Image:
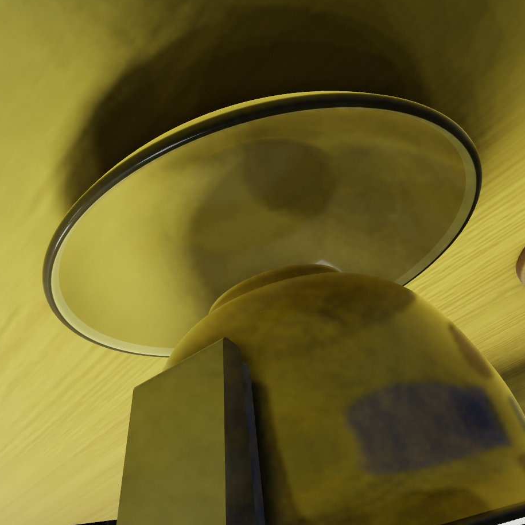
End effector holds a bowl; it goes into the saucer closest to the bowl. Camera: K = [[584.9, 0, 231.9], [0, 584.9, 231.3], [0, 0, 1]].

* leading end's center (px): (277, 302)
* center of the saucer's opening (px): (270, 263)
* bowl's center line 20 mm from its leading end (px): (303, 383)
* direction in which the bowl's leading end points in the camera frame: [-0.24, -0.81, 0.53]
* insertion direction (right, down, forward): [-0.23, -0.81, 0.54]
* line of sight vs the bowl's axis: 66°
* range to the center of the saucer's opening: 12.8 cm
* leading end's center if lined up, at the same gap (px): (275, 277)
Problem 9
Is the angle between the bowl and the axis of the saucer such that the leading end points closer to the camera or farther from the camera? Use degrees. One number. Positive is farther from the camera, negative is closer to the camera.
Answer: 0
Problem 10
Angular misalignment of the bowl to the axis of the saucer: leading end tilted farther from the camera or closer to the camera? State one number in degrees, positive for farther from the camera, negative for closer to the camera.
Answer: 0
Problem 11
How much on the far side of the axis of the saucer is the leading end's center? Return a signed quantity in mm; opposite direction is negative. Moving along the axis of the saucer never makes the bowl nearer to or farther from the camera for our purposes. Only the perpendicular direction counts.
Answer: 12.2
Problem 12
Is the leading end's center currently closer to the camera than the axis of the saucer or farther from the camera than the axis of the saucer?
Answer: farther
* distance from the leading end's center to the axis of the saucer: 12.2 mm
